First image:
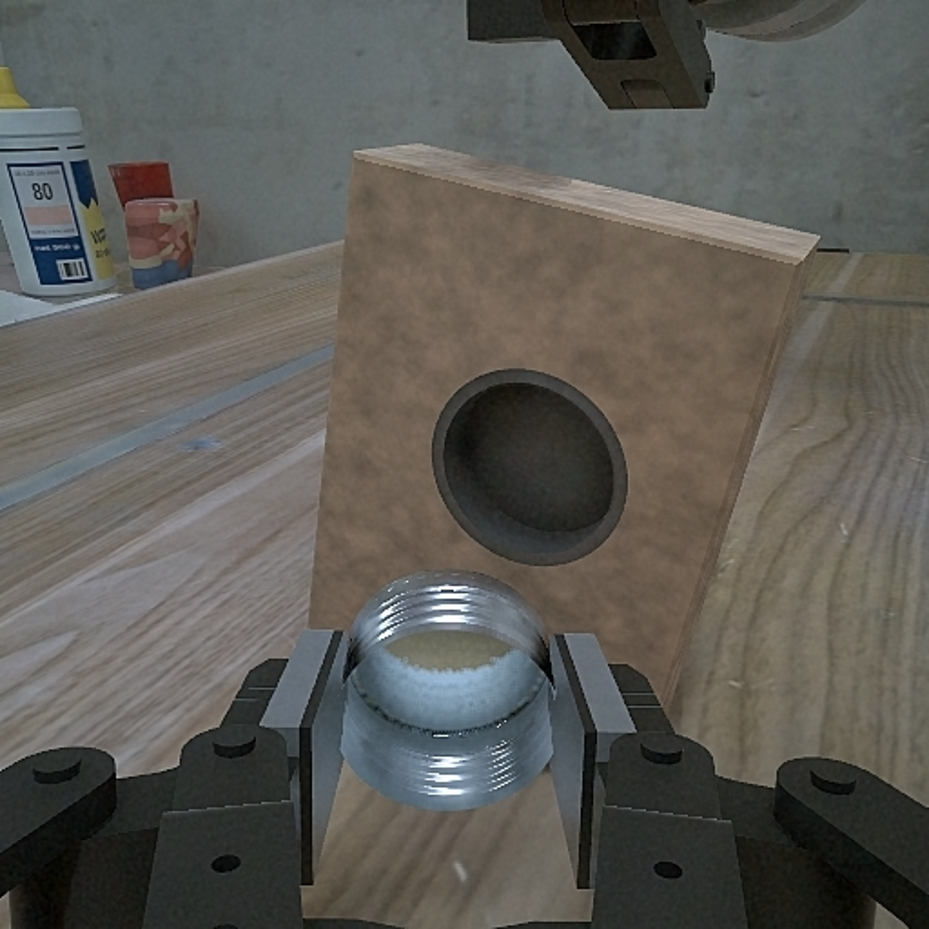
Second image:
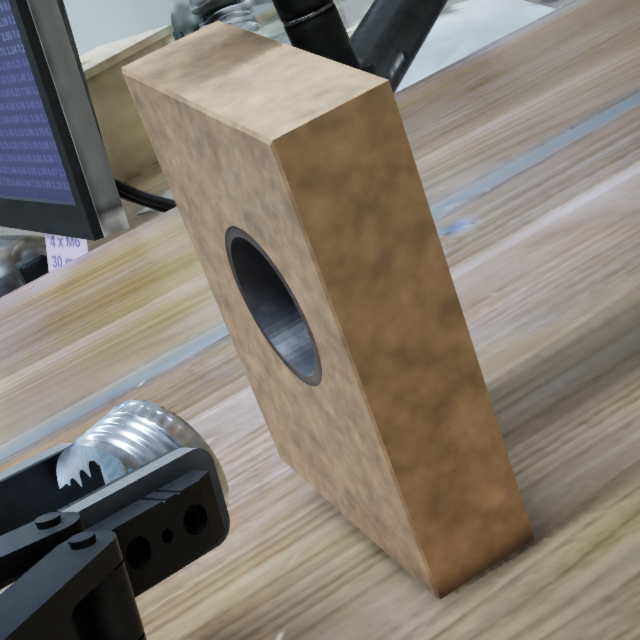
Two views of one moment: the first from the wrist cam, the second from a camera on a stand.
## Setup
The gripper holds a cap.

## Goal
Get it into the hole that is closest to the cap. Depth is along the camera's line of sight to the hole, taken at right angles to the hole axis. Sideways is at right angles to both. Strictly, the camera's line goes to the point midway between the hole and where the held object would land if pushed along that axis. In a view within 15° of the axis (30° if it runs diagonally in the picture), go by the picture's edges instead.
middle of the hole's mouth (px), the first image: (525, 470)
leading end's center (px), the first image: (448, 653)
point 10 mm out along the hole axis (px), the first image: (505, 489)
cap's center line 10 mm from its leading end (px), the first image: (448, 690)
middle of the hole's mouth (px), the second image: (272, 307)
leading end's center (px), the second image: (169, 461)
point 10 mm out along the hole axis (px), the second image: (235, 327)
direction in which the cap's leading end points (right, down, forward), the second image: [0.56, -0.53, 0.64]
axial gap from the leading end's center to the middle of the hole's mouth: 37.5 mm
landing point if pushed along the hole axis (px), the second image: (307, 381)
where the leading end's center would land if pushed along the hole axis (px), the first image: (528, 561)
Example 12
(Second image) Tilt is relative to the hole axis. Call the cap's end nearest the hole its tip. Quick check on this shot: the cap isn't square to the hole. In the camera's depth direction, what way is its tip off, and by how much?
Away from the camera, 24°
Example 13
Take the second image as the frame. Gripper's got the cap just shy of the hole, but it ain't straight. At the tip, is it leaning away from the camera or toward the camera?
Away
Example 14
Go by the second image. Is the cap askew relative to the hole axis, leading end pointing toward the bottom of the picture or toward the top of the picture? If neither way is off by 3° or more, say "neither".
up
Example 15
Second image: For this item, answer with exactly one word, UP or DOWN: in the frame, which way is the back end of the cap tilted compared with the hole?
DOWN
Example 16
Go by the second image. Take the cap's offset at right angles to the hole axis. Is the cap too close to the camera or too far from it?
Too far
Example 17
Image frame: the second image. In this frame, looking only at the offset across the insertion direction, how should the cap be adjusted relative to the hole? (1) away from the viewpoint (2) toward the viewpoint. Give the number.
2
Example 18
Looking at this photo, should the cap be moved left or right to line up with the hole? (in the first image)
It should be moved left.
